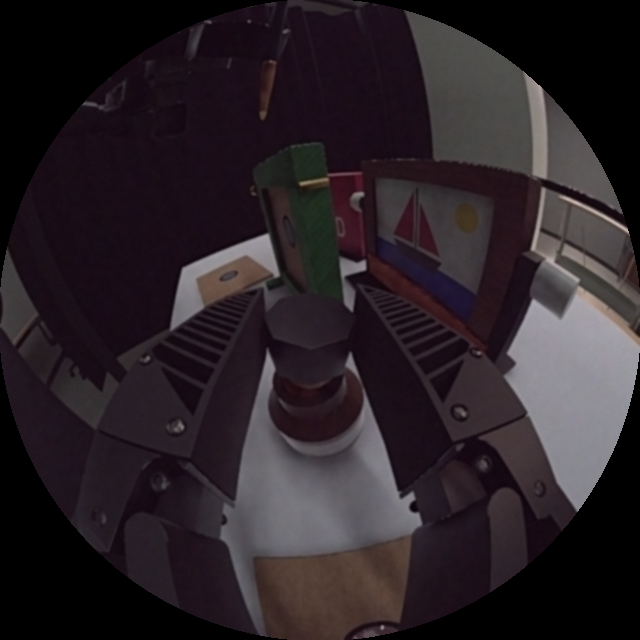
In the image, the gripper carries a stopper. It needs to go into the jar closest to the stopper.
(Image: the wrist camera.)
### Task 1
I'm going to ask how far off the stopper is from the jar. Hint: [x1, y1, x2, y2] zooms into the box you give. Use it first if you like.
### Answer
[210, 260, 380, 430]
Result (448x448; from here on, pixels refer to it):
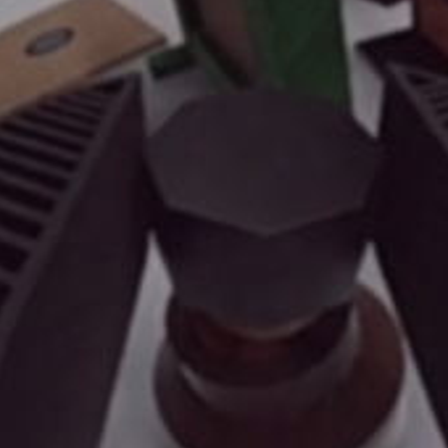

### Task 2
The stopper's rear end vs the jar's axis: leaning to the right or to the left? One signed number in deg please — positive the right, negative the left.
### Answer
11

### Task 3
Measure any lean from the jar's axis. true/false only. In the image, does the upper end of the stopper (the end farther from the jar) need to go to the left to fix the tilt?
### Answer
true

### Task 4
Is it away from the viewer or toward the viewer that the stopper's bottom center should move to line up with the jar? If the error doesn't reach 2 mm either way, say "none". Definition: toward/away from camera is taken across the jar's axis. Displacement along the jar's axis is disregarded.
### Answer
away
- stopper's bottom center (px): (262, 291)
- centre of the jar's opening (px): (255, 303)
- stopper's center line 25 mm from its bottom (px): (262, 170)
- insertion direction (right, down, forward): [0.15, 0.77, 0.62]
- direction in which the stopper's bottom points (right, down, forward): [-0.03, 0.80, 0.60]
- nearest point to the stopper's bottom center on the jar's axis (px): (247, 276)
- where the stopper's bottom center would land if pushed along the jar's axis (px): (270, 318)
